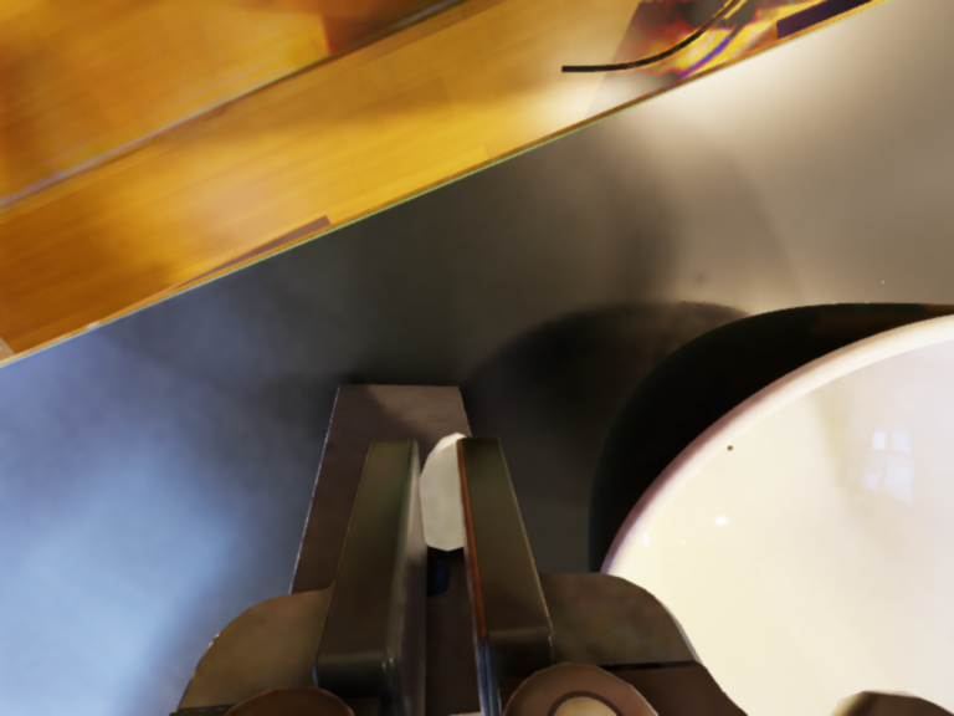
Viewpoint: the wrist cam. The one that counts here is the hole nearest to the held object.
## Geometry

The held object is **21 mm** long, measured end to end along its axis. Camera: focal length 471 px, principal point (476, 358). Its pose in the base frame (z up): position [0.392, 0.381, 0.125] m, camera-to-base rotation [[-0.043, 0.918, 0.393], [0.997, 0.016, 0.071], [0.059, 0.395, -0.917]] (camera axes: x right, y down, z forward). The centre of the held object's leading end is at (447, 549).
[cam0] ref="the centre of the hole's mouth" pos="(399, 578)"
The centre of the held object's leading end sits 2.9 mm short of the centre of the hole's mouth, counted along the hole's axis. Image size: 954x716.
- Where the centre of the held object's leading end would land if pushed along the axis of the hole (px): (446, 562)
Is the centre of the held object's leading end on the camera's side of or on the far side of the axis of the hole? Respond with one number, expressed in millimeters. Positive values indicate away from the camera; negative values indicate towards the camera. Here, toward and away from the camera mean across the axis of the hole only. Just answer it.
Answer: 3.5
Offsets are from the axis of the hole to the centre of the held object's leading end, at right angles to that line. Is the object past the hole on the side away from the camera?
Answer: Yes
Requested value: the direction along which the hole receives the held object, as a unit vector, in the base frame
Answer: [1.00, -0.06, 0.00]
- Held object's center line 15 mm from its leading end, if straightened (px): (455, 474)
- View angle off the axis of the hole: 42°
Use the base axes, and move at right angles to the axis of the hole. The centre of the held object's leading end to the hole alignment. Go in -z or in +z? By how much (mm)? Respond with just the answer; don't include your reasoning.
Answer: 3.3 mm +z
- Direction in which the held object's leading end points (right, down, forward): [-0.09, 0.96, 0.27]
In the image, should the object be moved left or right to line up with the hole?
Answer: Left
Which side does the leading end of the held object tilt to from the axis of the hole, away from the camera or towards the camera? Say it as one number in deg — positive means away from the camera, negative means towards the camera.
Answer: -7
